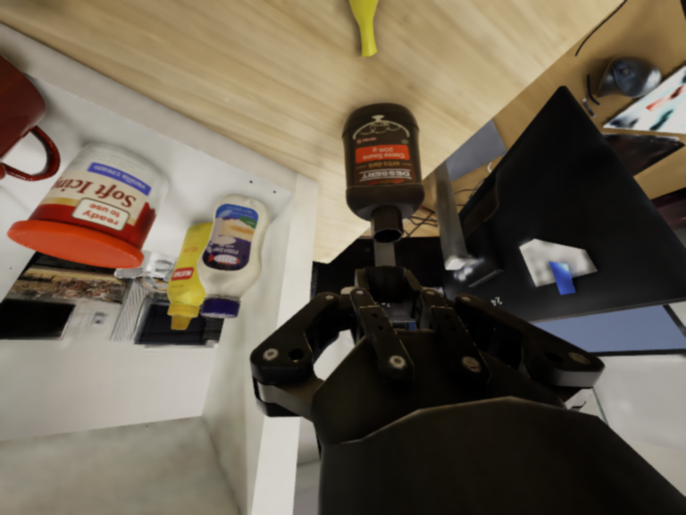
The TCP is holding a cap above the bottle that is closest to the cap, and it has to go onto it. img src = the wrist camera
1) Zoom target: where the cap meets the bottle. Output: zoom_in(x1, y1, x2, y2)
zoom_in(340, 200, 450, 310)
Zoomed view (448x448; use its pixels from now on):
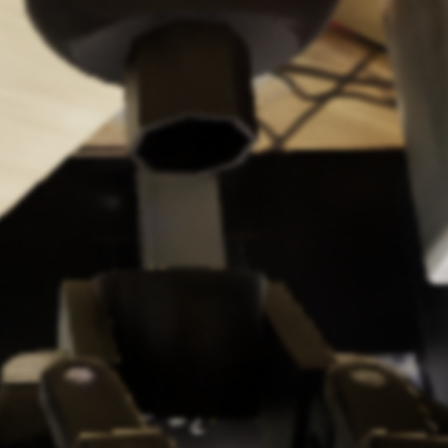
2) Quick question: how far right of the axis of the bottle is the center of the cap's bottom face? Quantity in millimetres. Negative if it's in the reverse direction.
-4.6
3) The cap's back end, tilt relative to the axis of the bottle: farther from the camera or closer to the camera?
Farther
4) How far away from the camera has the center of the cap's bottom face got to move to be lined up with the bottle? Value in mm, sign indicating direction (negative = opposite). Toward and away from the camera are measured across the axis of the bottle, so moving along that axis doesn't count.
-0.3
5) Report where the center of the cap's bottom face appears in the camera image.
(177, 277)
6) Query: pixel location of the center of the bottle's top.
(191, 147)
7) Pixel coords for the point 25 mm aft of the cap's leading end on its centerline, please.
(180, 411)
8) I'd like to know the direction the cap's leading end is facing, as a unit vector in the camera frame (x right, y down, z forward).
[0.01, -0.98, 0.18]
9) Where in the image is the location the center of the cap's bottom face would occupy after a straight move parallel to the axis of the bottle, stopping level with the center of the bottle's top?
(169, 149)
